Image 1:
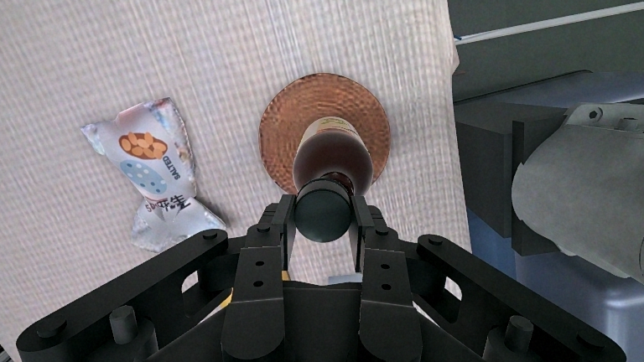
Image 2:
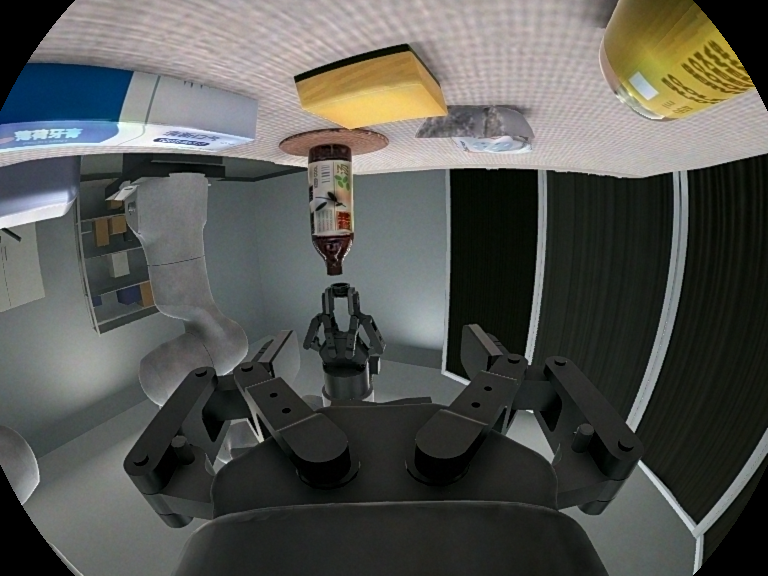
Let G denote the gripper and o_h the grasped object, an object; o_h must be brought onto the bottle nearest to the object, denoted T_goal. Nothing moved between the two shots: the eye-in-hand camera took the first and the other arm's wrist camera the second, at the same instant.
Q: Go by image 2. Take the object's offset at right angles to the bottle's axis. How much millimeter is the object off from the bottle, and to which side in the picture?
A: 7.0 mm to the right

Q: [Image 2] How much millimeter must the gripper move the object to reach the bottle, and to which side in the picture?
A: 7.0 mm to the left

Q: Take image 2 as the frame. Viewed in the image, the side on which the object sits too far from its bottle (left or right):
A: Right
